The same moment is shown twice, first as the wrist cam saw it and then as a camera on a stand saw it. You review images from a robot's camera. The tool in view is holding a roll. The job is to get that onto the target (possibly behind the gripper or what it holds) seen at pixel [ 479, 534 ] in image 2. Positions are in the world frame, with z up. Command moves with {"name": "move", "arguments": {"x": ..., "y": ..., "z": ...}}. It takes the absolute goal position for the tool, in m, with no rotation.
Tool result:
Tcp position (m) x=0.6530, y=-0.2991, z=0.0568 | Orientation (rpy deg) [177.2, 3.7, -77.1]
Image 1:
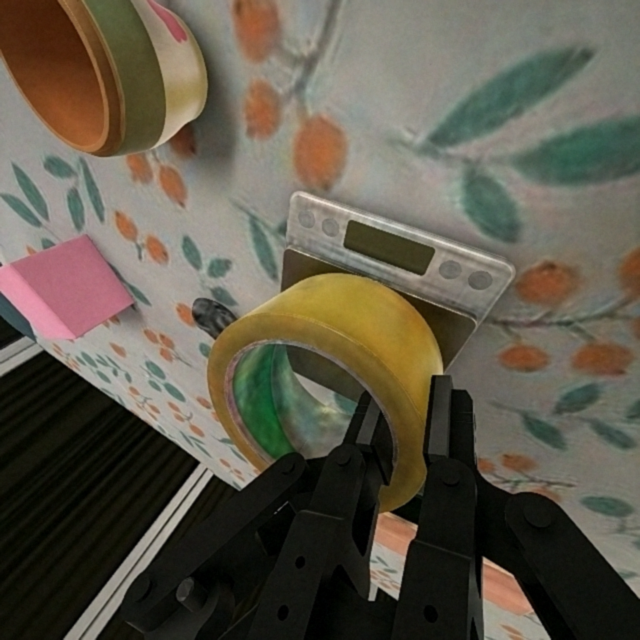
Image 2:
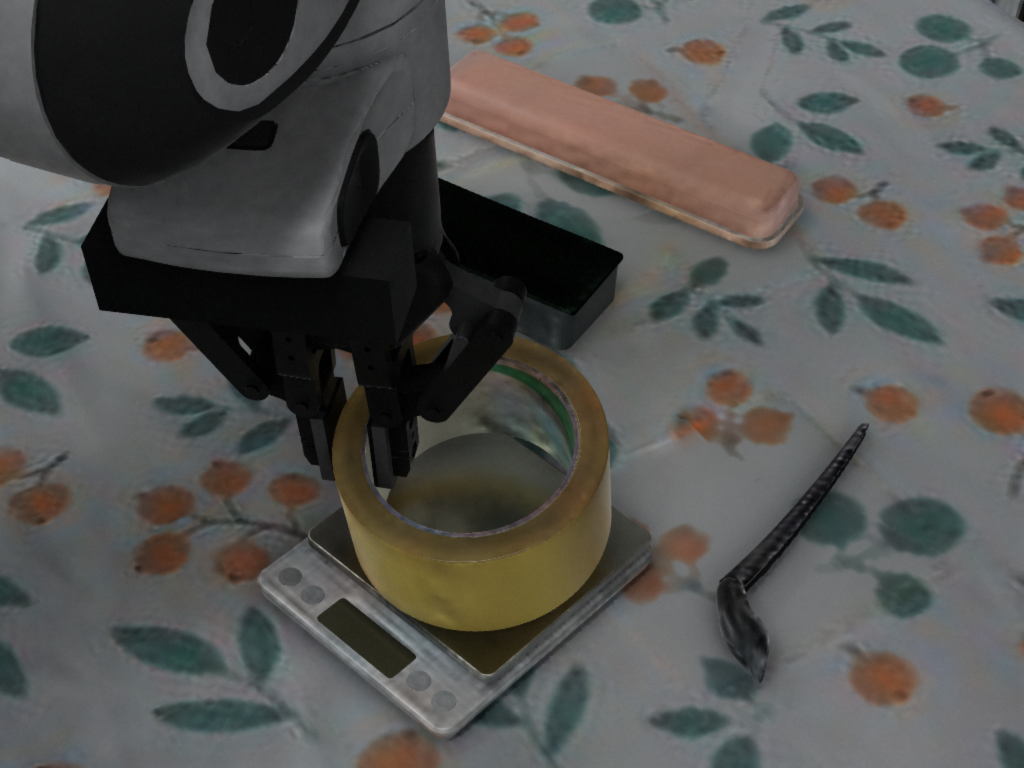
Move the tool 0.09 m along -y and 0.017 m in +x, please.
{"name": "move", "arguments": {"x": 0.6700, "y": -0.3891, "z": 0.0568}}

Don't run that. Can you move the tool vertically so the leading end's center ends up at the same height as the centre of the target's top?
{"name": "move", "arguments": {"x": 0.6530, "y": -0.2991, "z": 0.0455}}
